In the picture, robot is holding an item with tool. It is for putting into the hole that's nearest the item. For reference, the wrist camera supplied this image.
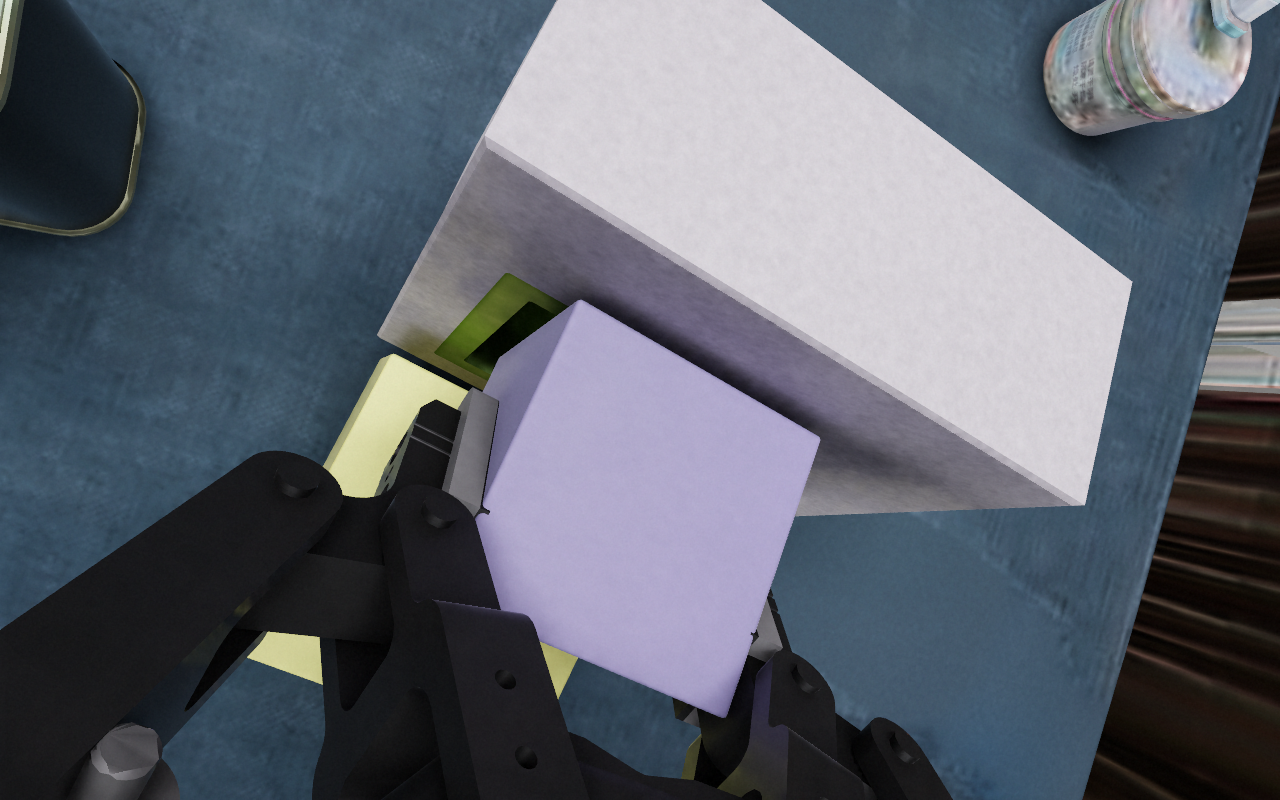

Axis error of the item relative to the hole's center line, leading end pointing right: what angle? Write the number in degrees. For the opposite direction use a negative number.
0

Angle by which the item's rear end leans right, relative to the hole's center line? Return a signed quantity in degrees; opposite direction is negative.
0

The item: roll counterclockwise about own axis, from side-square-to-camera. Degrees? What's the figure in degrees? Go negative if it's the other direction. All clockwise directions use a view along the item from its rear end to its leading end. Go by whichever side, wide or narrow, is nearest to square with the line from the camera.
-19

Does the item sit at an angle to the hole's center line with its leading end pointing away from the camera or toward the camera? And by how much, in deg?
Toward, 1 deg

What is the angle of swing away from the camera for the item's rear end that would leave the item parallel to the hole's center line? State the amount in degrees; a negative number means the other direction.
-1

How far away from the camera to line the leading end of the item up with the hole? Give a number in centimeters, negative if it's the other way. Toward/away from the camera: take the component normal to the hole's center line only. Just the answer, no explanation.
+2.0

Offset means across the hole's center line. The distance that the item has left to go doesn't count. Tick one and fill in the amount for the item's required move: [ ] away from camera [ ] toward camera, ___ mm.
Away from camera, 20 mm

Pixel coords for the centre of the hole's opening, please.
(604,395)

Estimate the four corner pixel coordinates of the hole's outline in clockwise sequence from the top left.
(463,360), (529,300), (774,437), (655,460)

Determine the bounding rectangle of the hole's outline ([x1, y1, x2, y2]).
[463, 300, 774, 460]

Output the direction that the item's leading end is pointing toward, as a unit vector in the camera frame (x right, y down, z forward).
[0.37, -0.88, 0.30]

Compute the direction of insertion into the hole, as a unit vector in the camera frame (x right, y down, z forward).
[0.36, -0.88, 0.31]

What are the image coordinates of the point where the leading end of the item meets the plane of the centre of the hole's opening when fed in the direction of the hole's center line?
(650,381)

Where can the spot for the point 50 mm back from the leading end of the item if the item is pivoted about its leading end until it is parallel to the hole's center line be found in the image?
(543,642)
